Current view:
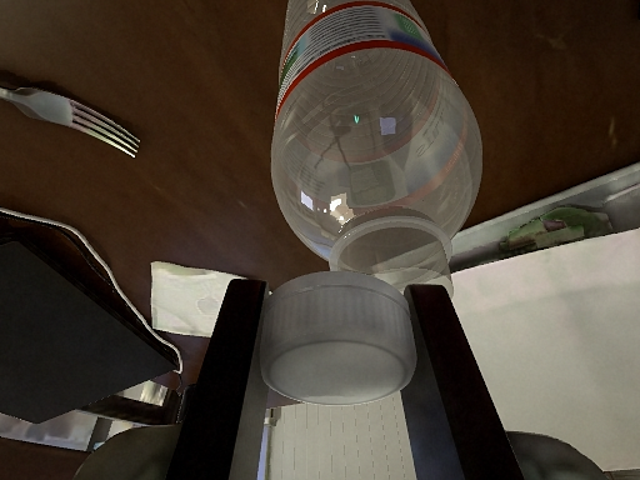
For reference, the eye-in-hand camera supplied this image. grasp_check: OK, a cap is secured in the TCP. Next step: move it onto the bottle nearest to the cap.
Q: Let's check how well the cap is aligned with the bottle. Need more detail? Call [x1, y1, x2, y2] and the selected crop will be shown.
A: [110, 100, 490, 480]
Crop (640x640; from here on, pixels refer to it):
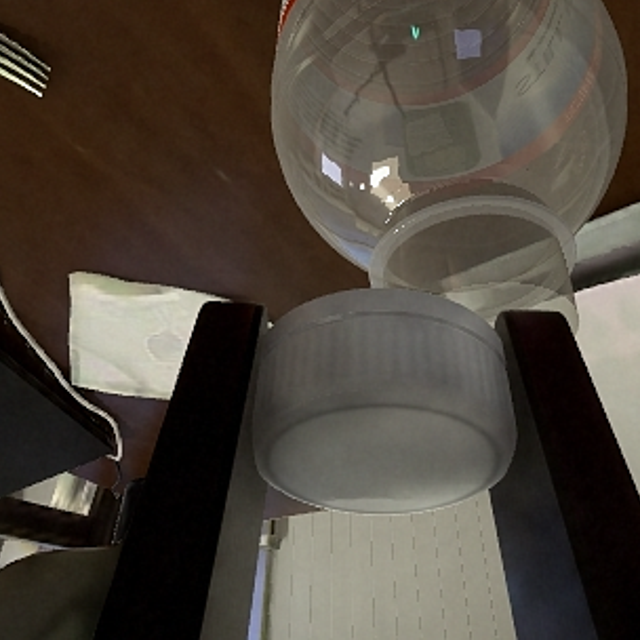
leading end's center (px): (379, 368)
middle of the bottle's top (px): (483, 337)
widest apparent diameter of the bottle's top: 190 px
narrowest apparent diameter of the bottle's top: 95 px
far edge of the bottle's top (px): (483, 379)
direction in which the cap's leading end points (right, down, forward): [0.02, -0.68, 0.73]
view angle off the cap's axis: 56°
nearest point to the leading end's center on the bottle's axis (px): (493, 387)
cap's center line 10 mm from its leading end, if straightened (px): (384, 454)
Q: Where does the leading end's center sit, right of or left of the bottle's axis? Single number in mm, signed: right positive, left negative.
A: -13.2
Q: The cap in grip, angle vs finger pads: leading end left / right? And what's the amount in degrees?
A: 0°
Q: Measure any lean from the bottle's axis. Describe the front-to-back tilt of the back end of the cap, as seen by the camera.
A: Leaning toward the camera
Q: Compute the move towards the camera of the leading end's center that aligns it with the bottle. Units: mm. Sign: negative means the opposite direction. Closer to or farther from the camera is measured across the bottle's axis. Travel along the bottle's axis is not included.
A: -7.9
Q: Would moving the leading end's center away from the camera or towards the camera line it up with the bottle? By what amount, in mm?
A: away, 7.9 mm
